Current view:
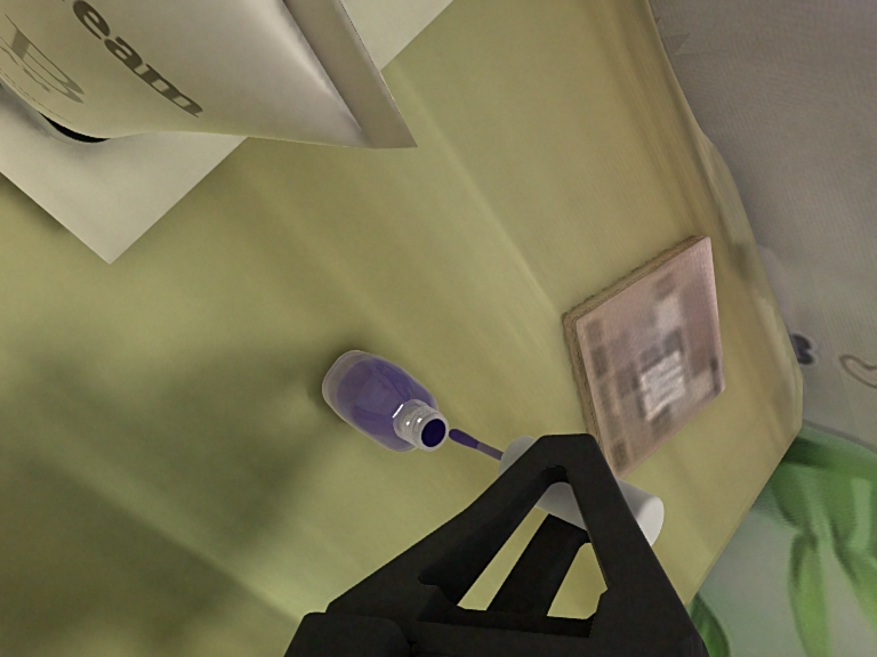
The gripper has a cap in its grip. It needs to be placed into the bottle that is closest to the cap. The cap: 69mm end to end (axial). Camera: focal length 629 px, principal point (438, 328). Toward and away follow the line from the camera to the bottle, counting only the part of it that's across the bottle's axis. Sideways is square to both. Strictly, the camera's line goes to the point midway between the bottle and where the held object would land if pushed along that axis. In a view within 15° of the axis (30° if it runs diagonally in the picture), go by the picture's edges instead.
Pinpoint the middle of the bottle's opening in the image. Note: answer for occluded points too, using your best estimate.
(433, 433)
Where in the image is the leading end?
(451, 433)
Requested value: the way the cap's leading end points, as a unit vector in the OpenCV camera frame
[-0.66, -0.20, 0.72]
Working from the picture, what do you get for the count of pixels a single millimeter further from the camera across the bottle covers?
2.5
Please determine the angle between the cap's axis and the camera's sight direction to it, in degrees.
48
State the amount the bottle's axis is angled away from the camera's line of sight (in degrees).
41
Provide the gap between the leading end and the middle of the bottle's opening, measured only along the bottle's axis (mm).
0
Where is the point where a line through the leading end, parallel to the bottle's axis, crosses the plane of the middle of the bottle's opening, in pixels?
(451, 432)
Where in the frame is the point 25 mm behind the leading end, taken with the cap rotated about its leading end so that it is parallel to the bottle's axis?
(503, 463)
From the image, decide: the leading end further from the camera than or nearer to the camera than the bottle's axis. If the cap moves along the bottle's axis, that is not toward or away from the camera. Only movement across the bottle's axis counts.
Further
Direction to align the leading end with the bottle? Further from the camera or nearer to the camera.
Nearer
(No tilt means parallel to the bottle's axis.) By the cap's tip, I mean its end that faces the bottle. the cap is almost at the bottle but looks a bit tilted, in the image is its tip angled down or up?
its tip is angled down.
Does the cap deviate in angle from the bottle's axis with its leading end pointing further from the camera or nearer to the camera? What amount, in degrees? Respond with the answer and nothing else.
6 degrees nearer
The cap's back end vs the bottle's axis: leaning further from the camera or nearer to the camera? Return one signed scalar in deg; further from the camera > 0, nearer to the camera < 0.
6
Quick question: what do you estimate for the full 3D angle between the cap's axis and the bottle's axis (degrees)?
7
